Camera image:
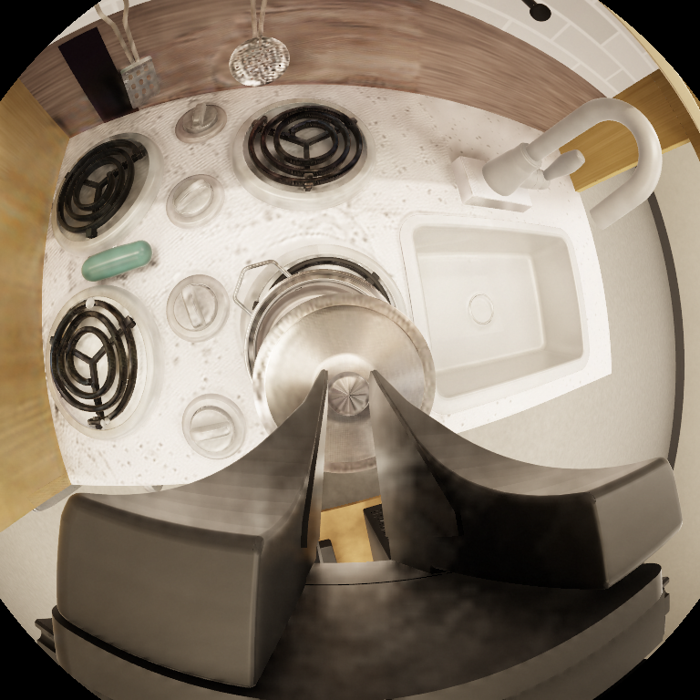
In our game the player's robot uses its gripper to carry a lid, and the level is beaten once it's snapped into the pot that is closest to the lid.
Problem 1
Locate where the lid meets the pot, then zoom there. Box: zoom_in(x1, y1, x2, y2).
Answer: zoom_in(100, 190, 490, 580)
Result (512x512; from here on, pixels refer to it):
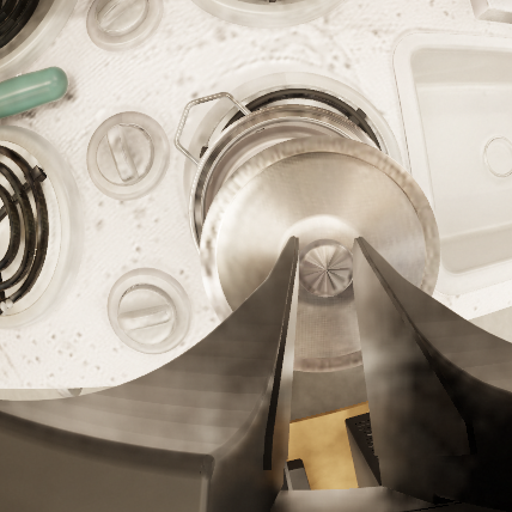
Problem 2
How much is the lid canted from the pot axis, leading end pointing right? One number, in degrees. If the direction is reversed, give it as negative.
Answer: 7
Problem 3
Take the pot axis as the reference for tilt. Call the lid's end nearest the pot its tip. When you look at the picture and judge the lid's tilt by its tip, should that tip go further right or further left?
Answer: The tip should go further left.
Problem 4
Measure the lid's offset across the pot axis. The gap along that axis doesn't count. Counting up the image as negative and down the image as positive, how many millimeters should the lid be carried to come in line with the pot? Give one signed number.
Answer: -19.2 mm
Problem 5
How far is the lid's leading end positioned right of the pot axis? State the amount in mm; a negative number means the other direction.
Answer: 5.0
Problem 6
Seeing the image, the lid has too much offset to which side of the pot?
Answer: The right
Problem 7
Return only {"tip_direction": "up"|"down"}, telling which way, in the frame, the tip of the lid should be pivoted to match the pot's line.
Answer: {"tip_direction": "down"}
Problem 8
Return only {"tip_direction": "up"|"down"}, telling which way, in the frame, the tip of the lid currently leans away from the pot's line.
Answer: {"tip_direction": "up"}
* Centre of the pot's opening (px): (297, 210)
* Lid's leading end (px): (322, 260)
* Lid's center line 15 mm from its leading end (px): (325, 268)
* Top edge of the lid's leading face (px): (323, 135)
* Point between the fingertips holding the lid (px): (324, 243)
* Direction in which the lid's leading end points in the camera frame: [-0.08, -0.06, 0.99]
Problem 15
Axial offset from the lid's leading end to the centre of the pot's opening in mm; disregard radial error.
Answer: Unclear when looking along the axis: about 29 to 48 mm. A look from the side would settle it.
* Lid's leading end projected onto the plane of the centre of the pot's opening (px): (307, 251)
